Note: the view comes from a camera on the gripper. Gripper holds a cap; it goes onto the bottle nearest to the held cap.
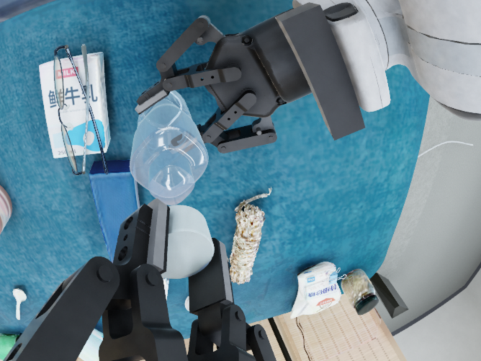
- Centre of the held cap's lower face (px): x=175, y=231
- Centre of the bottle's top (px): x=171, y=186
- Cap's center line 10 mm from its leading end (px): x=177, y=245
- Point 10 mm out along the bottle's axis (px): x=173, y=195
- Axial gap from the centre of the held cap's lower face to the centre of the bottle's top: 33.4 mm
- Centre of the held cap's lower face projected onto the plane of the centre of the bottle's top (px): x=170, y=196
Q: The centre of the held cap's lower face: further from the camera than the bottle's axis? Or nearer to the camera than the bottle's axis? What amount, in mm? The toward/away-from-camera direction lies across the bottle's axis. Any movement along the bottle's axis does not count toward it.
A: Further, 7.5 mm
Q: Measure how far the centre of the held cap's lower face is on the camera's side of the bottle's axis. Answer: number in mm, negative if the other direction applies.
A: -7.5
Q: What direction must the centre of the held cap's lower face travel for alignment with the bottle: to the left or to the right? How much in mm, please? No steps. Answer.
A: Right, 1.8 mm
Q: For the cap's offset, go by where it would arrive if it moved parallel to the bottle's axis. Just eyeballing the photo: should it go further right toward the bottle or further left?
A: It should go further right.
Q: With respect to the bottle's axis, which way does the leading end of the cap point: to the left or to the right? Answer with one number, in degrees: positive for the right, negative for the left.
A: -0.8
